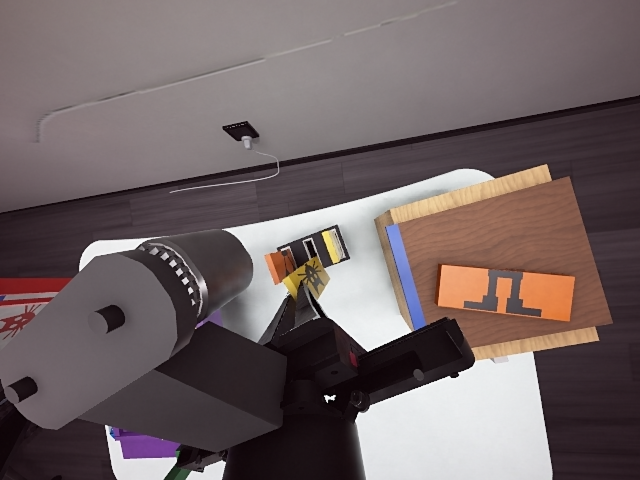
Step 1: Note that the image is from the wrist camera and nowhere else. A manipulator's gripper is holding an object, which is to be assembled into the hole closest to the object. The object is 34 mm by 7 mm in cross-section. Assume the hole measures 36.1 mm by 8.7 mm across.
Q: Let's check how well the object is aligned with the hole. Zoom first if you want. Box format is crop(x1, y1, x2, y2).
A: crop(270, 200, 370, 300)
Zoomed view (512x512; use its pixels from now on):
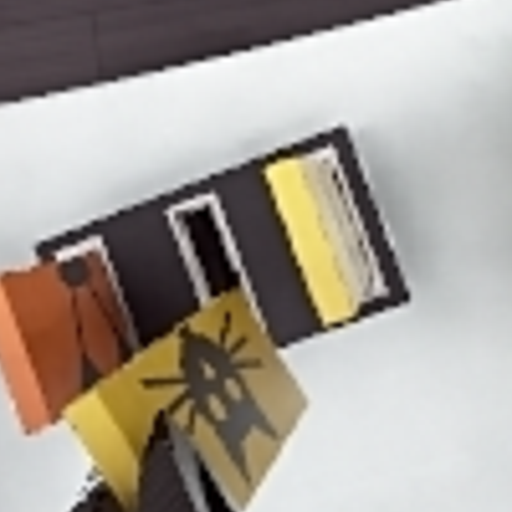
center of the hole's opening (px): (217, 272)
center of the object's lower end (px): (262, 351)
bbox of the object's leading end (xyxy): [214, 285, 311, 417]
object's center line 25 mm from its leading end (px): (237, 378)
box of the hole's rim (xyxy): [174, 200, 259, 344]
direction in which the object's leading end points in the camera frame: [0.23, -0.10, 0.97]

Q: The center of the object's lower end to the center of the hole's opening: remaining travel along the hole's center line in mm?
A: Unclear when looking along the axis: about 0 to 28 mm. A look from the side would settle it.
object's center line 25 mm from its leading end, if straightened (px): (246, 370)
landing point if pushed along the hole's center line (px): (274, 337)

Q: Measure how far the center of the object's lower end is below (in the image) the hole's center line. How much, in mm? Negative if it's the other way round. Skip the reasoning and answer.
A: 17

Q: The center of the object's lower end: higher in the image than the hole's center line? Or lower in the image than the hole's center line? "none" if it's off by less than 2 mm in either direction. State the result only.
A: lower

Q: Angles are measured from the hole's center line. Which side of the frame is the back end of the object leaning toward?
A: Left

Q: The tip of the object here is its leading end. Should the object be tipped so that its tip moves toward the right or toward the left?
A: Its tip should move toward the left.

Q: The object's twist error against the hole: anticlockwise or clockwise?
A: The twist error is anticlockwise.

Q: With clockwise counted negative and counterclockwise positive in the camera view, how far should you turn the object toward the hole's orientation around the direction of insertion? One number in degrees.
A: -11°

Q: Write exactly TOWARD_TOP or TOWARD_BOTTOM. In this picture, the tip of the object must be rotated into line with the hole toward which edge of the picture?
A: TOWARD_BOTTOM

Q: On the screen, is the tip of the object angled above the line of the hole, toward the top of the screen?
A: Yes

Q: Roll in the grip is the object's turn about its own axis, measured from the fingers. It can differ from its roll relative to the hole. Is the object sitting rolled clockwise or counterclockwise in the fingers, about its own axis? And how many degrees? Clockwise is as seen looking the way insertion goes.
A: 0°
